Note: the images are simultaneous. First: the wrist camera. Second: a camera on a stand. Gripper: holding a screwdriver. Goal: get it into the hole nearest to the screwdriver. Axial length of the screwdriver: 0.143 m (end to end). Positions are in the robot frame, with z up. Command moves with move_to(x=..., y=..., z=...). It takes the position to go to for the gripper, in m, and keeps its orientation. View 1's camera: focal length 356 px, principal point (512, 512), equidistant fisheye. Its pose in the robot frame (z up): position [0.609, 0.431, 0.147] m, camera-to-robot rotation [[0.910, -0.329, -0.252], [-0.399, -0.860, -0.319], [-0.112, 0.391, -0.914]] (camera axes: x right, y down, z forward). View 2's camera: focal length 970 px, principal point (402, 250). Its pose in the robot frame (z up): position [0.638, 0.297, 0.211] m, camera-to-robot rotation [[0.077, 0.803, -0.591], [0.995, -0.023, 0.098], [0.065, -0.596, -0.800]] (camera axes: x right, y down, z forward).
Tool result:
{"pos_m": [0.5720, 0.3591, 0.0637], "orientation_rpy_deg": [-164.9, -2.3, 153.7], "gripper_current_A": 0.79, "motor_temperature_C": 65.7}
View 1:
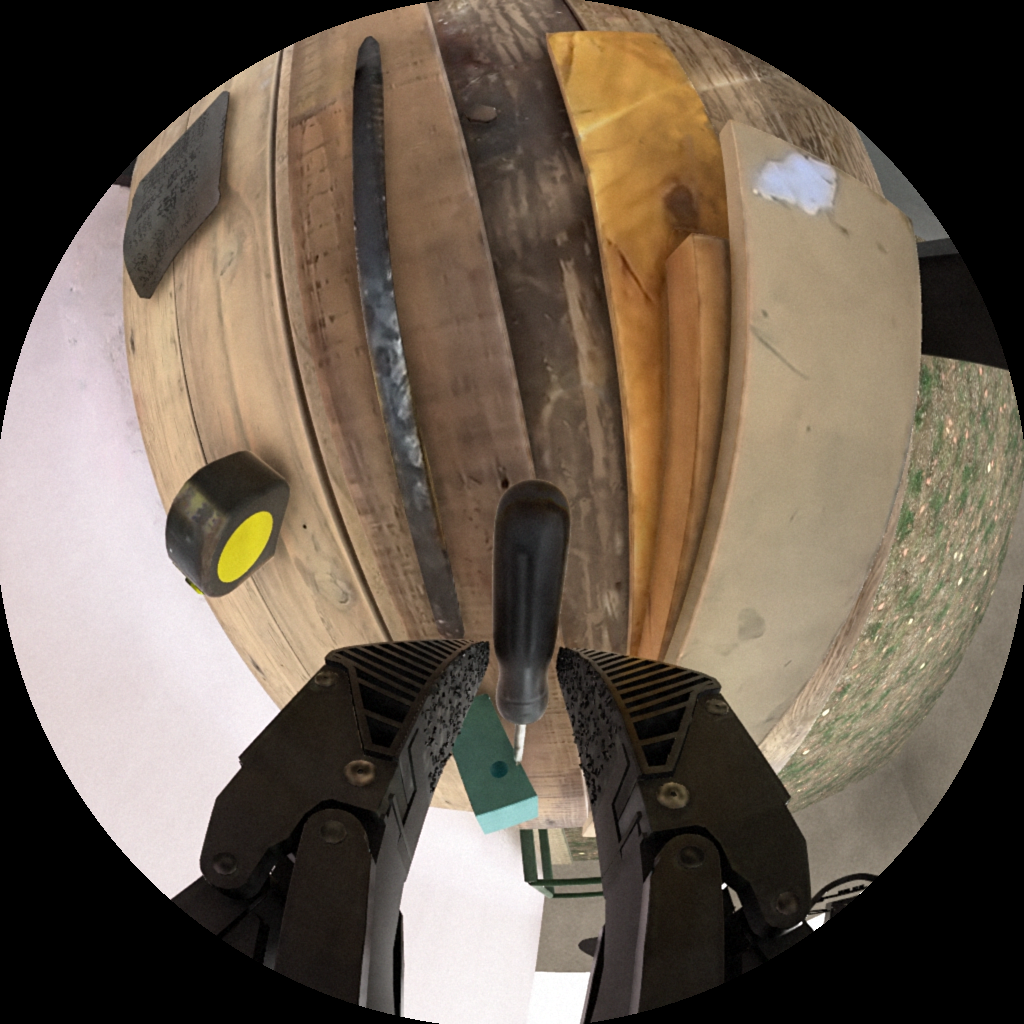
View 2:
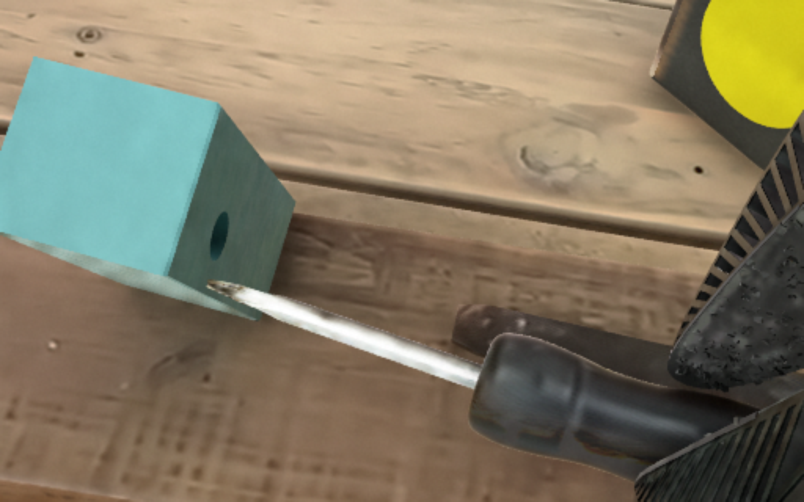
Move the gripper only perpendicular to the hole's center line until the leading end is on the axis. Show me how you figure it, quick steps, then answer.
Now at [0.5720, 0.3591, 0.0637]
Move by [-0.0080, 0.0029, 0.0029]
x: 0.5720 - 0.0080 = 0.5640
y: 0.3591 + 0.0029 = 0.3620
z: 0.0637 + 0.0029 = 0.0666
Final answer: move_to(x=0.5640, y=0.3620, z=0.0666)
